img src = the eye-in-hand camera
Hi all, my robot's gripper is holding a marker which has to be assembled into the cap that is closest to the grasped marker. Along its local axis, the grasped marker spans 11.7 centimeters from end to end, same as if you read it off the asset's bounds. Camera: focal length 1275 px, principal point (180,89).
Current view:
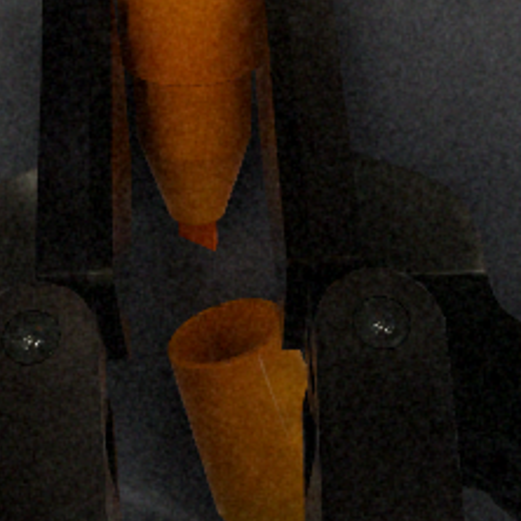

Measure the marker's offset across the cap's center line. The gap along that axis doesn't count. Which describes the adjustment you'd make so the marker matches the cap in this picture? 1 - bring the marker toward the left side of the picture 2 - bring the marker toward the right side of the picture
1
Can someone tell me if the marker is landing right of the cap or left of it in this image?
It's landing right of it.
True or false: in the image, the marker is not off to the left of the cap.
True
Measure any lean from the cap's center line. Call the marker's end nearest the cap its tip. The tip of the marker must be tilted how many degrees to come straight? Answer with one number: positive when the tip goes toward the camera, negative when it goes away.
+8°
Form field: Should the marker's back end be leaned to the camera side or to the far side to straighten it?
The back end should be leaned 8° to the far side.
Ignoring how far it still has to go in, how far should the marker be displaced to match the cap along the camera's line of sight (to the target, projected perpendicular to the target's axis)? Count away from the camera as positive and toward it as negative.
-1.6 mm
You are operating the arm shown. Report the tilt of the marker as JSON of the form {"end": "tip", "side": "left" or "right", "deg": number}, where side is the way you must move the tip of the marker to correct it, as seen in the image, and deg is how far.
{"end": "tip", "side": "right", "deg": 15}
